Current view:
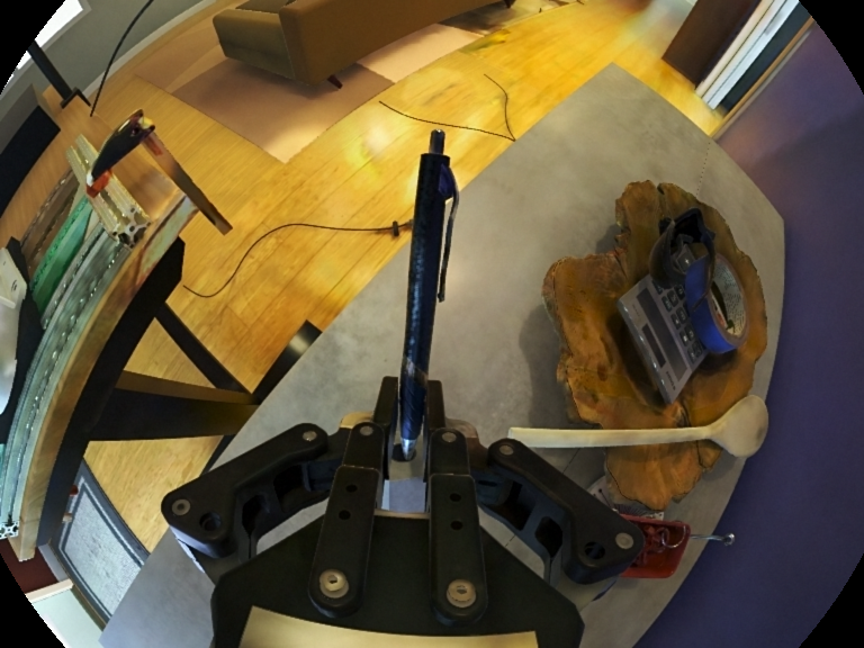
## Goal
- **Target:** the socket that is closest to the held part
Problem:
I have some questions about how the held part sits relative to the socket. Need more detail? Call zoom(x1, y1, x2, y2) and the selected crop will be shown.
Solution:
zoom(350, 370, 470, 490)
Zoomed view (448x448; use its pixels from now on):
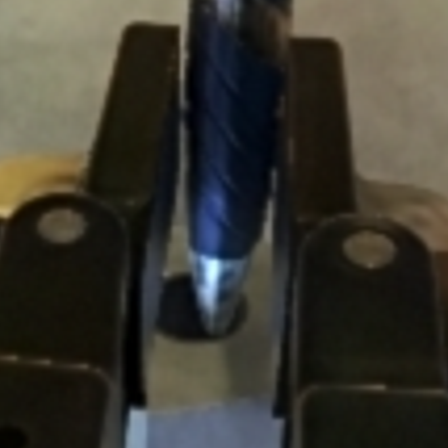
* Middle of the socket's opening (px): (193, 307)
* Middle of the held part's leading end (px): (215, 327)
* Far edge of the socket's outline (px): (195, 276)
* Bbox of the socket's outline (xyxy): [144, 276, 242, 339]
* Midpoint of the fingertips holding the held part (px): (232, 97)
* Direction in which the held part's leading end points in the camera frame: [-0.10, 0.94, 0.32]
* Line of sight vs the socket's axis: 49°
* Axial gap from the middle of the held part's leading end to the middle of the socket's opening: 2 mm
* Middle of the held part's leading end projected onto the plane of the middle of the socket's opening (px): (215, 336)

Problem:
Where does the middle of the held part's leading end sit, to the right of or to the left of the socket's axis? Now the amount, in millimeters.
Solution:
Right, 3 mm

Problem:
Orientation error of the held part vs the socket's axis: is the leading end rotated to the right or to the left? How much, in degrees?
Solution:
Left, 1°

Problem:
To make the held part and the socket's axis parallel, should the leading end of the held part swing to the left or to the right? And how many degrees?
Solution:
Right, 1°

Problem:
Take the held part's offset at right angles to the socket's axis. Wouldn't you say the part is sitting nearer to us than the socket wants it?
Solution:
Yes

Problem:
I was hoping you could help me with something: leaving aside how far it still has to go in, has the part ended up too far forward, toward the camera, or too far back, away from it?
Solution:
forward
